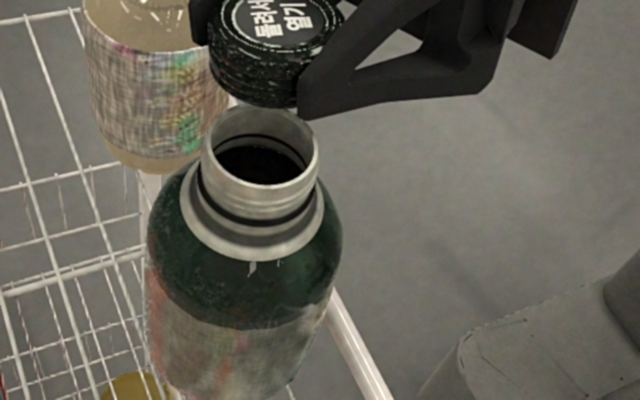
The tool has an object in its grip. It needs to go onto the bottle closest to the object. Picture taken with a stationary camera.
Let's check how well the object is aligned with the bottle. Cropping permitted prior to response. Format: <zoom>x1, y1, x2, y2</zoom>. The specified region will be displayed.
<zoom>150, 0, 450, 300</zoom>
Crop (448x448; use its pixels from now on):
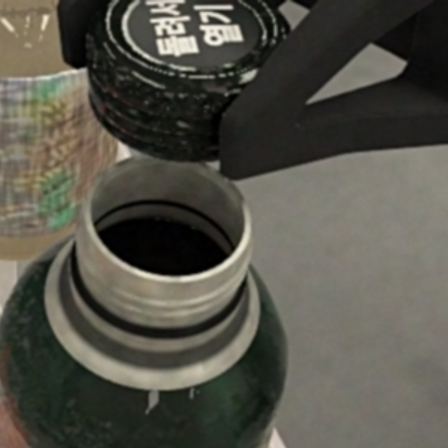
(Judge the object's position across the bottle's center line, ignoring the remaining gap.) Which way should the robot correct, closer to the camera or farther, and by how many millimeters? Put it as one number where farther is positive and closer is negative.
-18.9 mm
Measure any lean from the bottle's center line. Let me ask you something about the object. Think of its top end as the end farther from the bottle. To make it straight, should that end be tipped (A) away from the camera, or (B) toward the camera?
B
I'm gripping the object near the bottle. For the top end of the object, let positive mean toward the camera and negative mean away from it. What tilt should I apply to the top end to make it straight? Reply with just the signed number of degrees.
4
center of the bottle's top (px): [169, 214]
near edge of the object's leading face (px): [175, 164]
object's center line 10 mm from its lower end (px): [191, 54]
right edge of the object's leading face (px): [288, 110]
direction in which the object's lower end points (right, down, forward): [-0.09, 0.66, 0.74]
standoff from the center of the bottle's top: 12.2 mm
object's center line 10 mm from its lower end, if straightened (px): [196, 58]
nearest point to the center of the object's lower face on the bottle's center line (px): [177, 170]
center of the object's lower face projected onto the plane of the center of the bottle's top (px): [180, 143]
